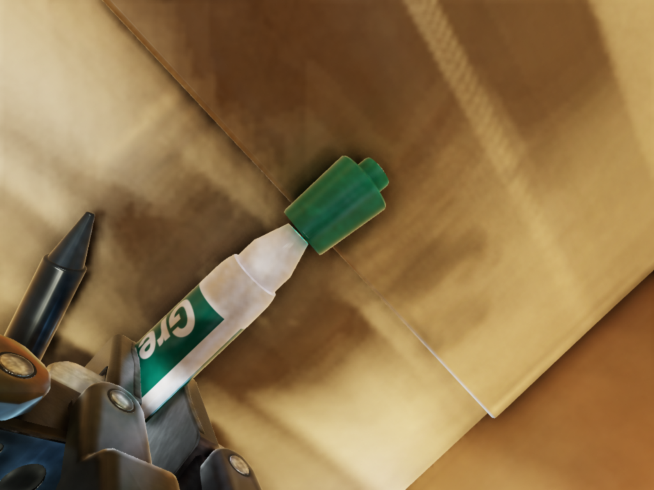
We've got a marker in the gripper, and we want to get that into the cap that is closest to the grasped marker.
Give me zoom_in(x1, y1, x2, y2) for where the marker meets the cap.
zoom_in(160, 130, 370, 340)
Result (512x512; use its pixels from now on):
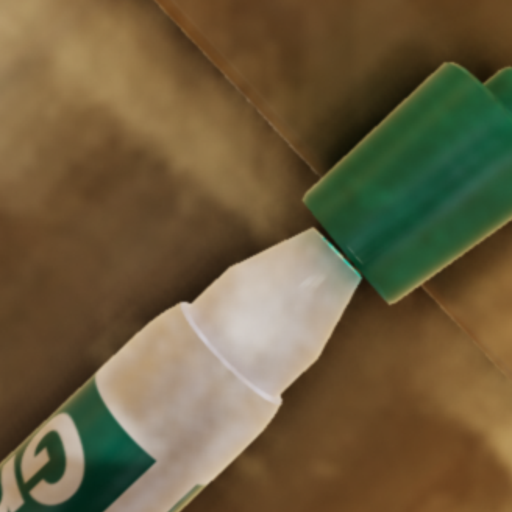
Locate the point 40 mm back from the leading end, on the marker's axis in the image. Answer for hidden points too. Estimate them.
x=83, y=494
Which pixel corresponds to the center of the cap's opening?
x=346, y=252
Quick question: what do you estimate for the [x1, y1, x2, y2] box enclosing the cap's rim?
[305, 203, 386, 300]
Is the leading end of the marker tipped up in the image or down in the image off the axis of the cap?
Up
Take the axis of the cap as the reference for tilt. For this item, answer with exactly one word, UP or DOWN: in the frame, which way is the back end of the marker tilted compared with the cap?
DOWN
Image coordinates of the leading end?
x=337, y=252
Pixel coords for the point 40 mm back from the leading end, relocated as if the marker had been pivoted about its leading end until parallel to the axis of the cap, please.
x=65, y=476
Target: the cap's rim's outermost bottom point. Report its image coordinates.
x=386, y=301
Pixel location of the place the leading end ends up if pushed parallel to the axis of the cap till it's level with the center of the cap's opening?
x=342, y=248
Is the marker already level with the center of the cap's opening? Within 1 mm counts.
Yes
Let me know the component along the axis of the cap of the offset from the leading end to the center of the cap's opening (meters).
0.001 m
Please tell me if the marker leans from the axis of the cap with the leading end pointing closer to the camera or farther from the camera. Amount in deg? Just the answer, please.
Closer, 0.2 deg
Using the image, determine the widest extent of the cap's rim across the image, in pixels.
126 px
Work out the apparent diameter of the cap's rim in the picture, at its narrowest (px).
3 px
